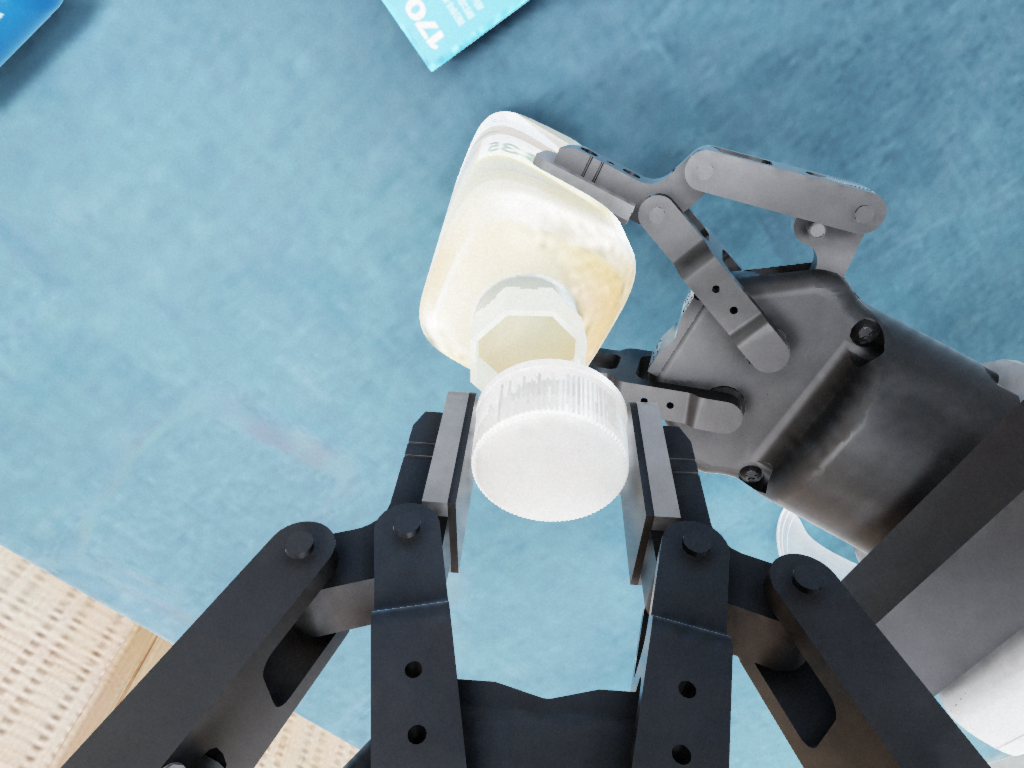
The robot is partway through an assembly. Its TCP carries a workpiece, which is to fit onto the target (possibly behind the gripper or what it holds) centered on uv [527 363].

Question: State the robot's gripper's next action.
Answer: Swing the workpiece's tail end 4 degrees to the right and 7 degrees toward the viewer, pivoting on its leading end. Shift the workpiece 5.2 mm to the left and 9.2 mm toward the viewer. Then guide it straight on.
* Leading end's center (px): [550, 419]
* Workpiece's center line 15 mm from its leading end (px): [549, 463]
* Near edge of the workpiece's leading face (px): [548, 357]
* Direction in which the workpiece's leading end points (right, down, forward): [0.07, -0.62, 0.78]
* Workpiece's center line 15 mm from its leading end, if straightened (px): [553, 457]
